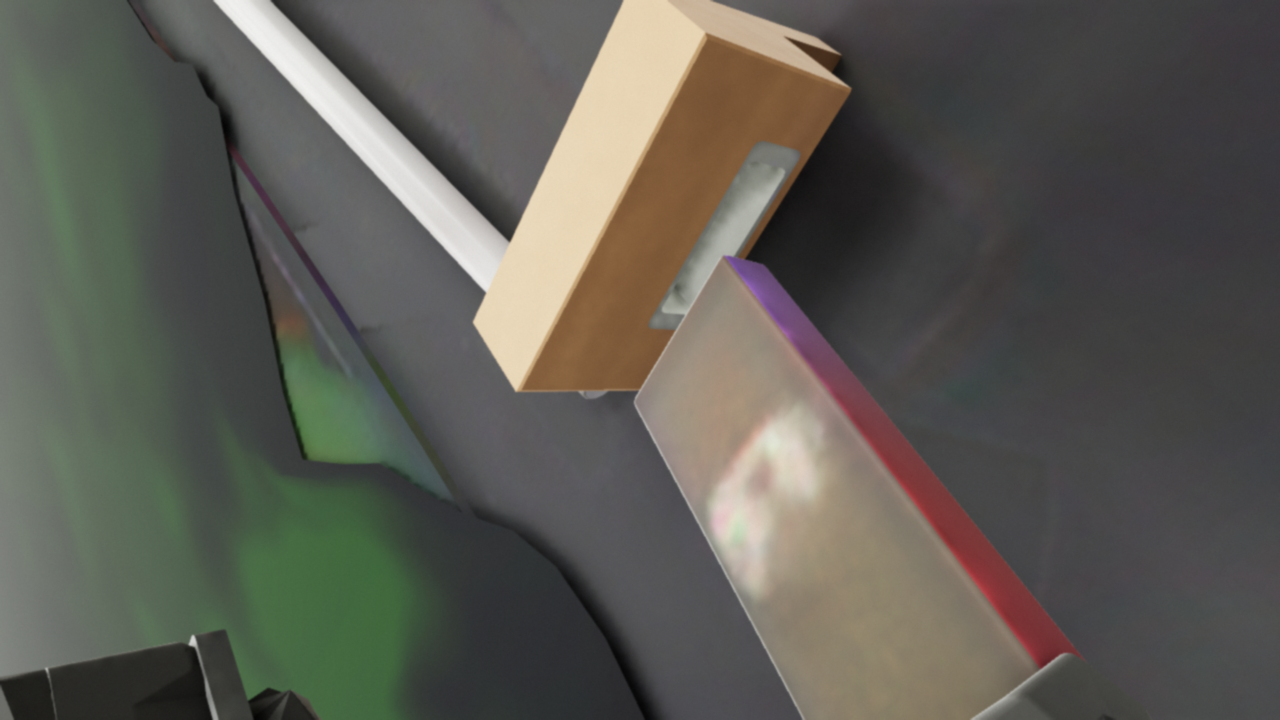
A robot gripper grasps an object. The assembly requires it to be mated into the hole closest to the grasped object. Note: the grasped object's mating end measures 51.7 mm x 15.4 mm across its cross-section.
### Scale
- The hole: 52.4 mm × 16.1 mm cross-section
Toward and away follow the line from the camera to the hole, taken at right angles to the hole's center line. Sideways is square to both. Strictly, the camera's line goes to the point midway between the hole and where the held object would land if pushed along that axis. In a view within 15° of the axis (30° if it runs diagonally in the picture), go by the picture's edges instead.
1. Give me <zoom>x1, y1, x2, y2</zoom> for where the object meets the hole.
<zoom>370, 0, 1090, 720</zoom>
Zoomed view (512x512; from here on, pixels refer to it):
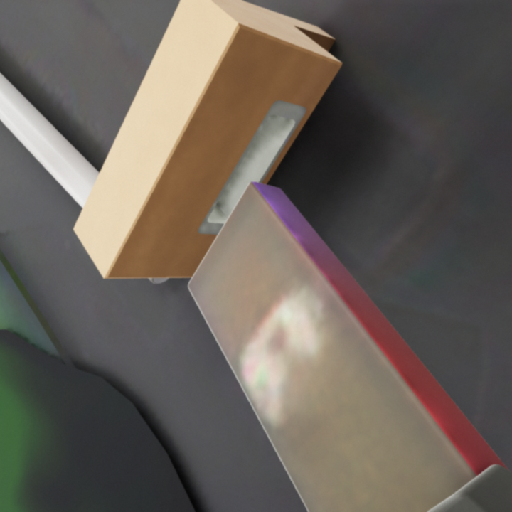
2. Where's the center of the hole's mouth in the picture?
[250, 173]
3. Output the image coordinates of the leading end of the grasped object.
[231, 237]
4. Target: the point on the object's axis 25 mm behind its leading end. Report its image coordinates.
[260, 281]
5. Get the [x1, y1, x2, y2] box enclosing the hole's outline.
[205, 113, 297, 224]
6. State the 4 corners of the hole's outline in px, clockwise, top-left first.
[270, 113], [297, 120], [232, 224], [205, 222]
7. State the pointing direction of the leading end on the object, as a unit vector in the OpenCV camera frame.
[-0.36, -0.64, 0.68]
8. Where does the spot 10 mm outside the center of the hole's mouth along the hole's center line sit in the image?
[264, 187]
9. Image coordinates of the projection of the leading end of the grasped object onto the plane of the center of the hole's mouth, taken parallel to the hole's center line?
[201, 201]
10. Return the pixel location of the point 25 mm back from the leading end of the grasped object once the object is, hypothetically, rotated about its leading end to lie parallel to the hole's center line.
[269, 282]
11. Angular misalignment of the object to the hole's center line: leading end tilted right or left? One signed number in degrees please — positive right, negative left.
5
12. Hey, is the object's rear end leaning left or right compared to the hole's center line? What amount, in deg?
5 degrees left
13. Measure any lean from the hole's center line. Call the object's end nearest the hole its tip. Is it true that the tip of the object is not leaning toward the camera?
Yes
